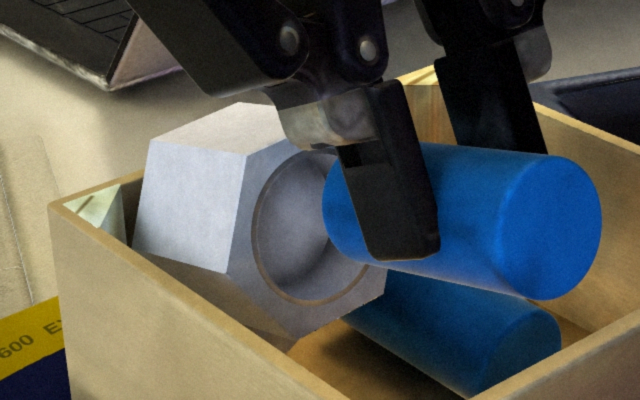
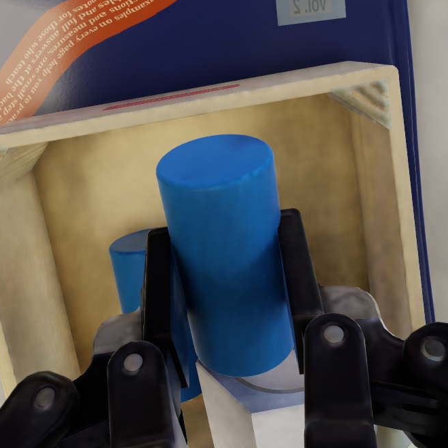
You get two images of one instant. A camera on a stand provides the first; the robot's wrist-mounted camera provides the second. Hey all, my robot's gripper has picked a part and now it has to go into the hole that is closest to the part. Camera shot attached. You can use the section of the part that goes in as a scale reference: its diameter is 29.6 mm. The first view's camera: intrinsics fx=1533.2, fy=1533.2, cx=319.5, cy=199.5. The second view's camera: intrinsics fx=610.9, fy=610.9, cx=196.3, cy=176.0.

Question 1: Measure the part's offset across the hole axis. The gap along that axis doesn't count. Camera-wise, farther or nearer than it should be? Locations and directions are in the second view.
Nearer

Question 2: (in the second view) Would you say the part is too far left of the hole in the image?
Yes

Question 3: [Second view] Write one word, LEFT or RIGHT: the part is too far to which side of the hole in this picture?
LEFT

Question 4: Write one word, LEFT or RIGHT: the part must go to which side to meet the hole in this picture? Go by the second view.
RIGHT
